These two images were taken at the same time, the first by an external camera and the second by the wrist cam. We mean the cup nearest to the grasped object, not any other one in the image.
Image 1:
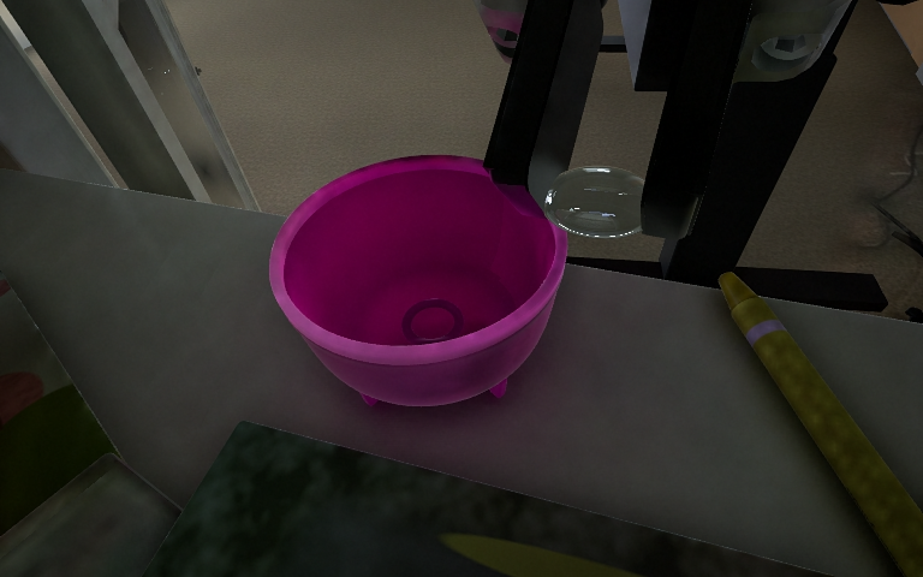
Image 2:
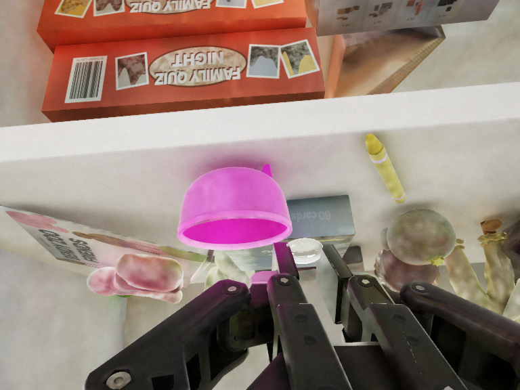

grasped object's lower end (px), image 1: (596, 218)
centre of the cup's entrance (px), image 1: (418, 234)
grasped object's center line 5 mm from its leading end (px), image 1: (600, 191)
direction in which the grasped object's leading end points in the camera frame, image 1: [0.02, 0.83, 0.56]
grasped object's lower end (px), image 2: (302, 245)
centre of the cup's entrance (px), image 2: (235, 235)
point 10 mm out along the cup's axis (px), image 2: (236, 254)
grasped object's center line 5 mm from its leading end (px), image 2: (303, 254)
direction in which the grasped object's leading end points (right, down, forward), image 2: [-0.02, -0.81, 0.59]
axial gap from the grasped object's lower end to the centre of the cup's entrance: 8.3 mm
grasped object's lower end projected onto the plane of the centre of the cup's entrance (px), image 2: (301, 229)
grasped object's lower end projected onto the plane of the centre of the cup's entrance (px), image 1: (591, 253)
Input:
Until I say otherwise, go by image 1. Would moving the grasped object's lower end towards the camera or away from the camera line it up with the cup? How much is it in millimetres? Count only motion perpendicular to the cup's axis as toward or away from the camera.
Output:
away, 6.7 mm
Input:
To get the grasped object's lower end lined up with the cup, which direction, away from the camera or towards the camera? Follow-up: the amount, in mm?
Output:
away, 6.7 mm
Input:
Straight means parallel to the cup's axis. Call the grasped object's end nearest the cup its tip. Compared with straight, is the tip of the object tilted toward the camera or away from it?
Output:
The tip is tilted 13° toward the camera.
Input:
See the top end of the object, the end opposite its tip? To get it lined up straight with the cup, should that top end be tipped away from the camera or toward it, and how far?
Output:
Toward the camera, 13 degrees.
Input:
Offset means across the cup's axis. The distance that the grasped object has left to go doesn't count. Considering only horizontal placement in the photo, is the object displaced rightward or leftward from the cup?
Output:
It's displaced rightward.
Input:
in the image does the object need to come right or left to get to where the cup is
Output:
left
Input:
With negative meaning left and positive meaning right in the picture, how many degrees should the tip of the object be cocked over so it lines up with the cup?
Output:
2°
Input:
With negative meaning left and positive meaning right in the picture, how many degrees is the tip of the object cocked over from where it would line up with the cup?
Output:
-2°
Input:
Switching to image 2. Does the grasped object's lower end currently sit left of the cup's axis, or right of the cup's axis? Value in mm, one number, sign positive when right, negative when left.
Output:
33.6
